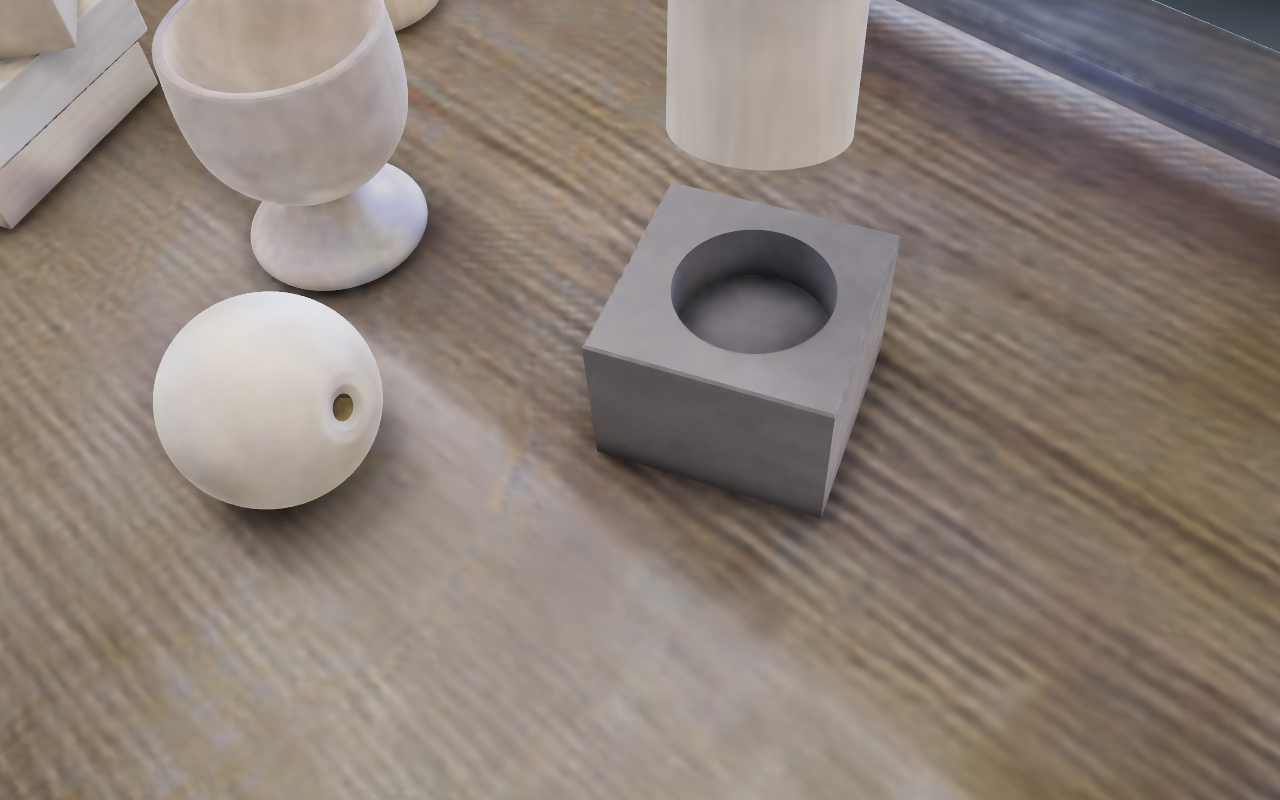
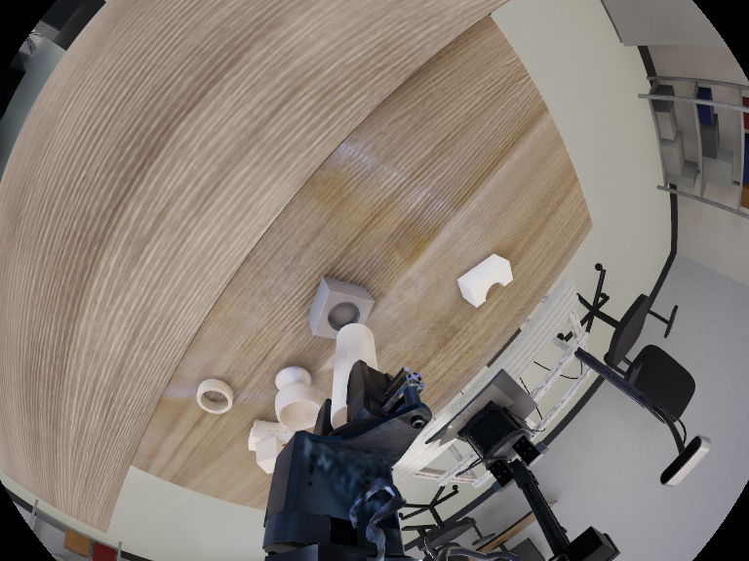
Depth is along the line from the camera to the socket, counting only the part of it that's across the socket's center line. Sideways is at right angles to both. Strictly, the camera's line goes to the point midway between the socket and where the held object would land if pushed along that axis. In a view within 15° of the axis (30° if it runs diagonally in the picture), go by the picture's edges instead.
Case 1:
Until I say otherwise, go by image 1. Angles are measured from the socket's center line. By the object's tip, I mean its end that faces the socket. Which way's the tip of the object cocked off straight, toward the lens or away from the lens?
Toward
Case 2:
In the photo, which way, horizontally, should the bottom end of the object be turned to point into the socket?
Right
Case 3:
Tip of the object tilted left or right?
Left
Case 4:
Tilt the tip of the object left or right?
Right
